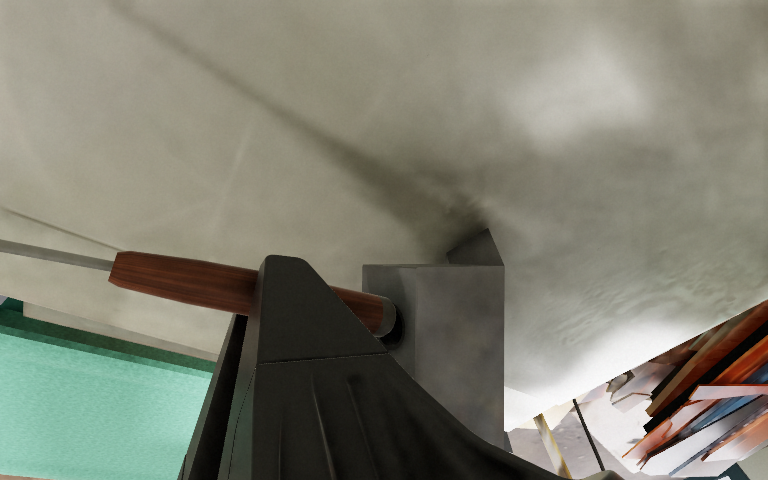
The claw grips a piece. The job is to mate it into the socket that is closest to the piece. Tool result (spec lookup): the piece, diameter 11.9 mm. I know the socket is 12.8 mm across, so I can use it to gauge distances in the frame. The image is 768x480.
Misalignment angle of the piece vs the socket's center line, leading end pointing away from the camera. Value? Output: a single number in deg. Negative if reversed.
-1
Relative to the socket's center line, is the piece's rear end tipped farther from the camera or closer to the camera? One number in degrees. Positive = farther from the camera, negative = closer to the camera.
1
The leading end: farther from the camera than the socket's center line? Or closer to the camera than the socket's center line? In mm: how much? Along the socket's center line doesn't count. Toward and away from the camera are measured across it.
4.5 mm closer
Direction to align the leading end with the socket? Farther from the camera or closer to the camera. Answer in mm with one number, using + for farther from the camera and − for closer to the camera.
4.5
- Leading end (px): [386, 317]
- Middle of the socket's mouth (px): [388, 325]
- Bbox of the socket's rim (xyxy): [375, 305, 402, 346]
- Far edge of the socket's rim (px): [376, 327]
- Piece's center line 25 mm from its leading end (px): [313, 304]
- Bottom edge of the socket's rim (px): [391, 346]
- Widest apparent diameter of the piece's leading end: 38 px
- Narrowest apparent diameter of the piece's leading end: 23 px
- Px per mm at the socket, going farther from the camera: 2.0
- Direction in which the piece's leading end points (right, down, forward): [0.78, 0.26, 0.56]
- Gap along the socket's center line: 4.2 mm
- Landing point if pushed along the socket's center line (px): [396, 316]
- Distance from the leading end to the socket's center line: 5.1 mm
